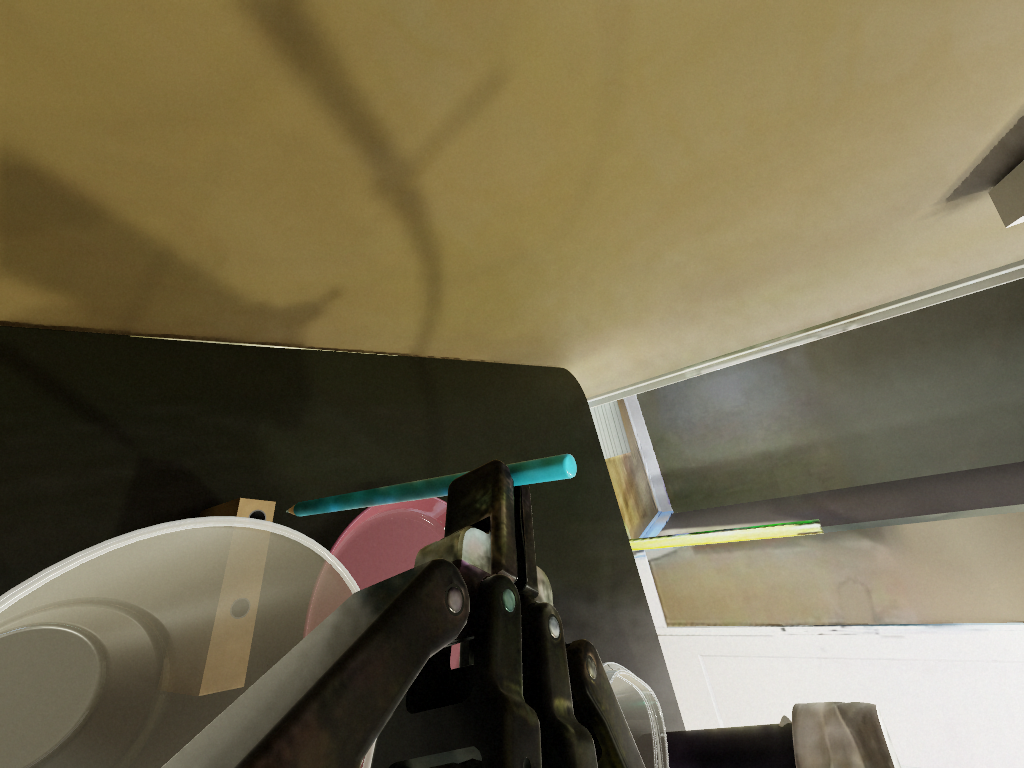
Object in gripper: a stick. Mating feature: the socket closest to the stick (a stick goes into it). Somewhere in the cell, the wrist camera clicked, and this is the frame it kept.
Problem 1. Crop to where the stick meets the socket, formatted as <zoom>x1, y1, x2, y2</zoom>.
<zoom>220, 470, 320, 570</zoom>
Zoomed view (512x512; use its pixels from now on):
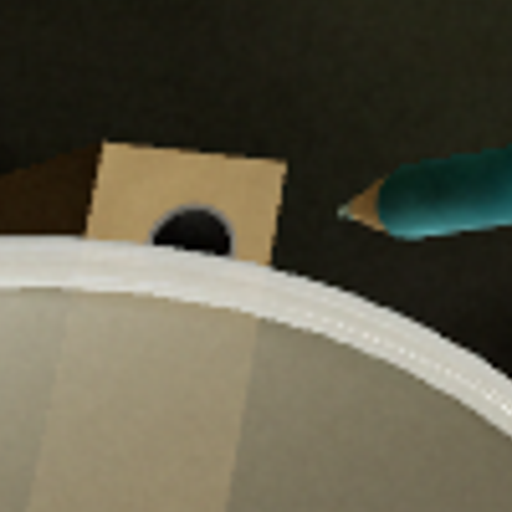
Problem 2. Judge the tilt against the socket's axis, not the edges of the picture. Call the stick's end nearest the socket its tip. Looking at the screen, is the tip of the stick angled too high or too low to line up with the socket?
Too high
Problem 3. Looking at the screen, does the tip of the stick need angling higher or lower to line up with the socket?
Lower
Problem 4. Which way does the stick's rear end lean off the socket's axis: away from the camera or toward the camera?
toward
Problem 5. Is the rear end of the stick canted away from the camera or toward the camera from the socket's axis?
toward
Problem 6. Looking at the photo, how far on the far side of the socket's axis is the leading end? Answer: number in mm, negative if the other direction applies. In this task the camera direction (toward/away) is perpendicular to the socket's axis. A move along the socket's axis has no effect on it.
+5
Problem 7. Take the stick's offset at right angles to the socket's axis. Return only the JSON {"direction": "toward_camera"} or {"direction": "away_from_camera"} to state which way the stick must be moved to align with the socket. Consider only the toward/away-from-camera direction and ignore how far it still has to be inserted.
{"direction": "toward_camera"}
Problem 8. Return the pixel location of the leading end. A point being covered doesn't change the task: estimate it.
[342, 211]
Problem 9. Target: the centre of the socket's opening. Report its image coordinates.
[191, 248]
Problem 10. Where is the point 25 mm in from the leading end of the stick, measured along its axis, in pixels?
[465, 191]
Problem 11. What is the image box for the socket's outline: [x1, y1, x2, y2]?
[150, 209, 230, 288]
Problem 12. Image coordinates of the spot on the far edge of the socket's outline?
[229, 237]
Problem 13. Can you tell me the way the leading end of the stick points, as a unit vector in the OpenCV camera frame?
[-0.78, 0.25, 0.57]
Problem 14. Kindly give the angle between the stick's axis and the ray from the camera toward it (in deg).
25°
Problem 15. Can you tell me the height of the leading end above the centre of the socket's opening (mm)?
20 mm
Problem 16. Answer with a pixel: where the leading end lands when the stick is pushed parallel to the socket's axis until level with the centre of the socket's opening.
[242, 239]
